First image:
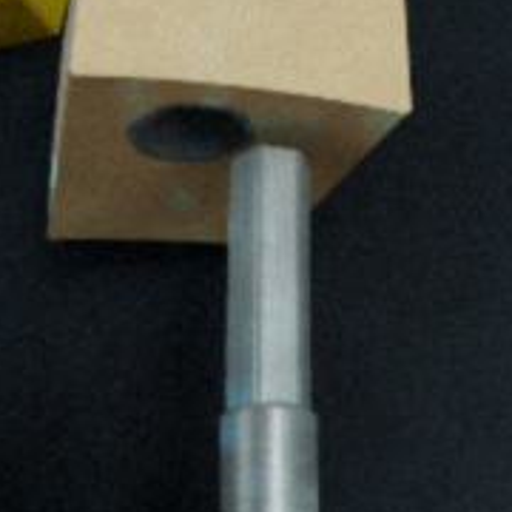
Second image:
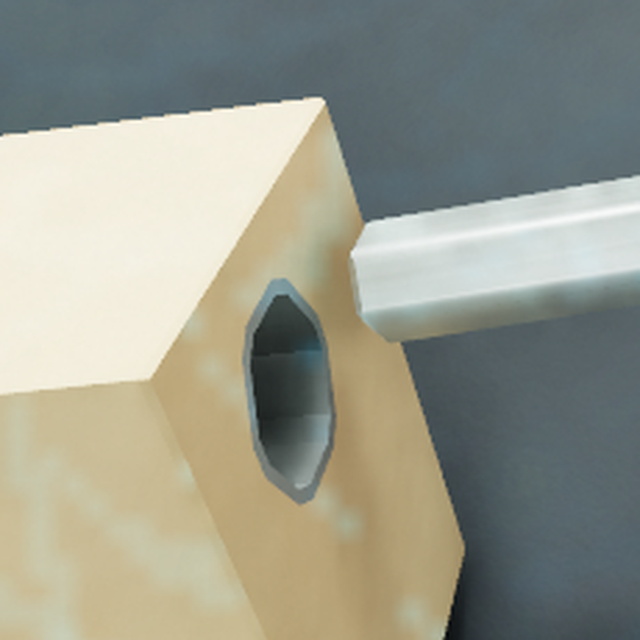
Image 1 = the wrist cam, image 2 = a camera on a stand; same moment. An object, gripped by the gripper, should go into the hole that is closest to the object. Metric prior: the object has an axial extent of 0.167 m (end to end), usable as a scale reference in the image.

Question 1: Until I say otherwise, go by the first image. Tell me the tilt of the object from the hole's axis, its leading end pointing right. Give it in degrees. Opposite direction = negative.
1

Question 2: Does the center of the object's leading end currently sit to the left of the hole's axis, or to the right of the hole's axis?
Right

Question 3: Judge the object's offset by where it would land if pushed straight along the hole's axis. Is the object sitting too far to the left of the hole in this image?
No

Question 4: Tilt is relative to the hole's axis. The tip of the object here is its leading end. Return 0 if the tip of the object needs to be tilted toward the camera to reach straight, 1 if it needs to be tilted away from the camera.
0

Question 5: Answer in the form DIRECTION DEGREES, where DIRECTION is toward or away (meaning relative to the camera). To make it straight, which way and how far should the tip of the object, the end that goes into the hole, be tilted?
toward 5
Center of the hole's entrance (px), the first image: [191, 134]
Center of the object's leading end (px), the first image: [270, 161]
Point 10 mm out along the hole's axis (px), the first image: [189, 195]
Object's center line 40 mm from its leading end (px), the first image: [268, 432]
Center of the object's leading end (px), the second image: [371, 284]
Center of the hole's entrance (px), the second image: [293, 390]
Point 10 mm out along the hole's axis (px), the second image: [412, 378]
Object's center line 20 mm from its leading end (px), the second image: [594, 248]
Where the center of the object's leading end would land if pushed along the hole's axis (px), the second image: [315, 290]
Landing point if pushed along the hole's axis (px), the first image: [270, 131]
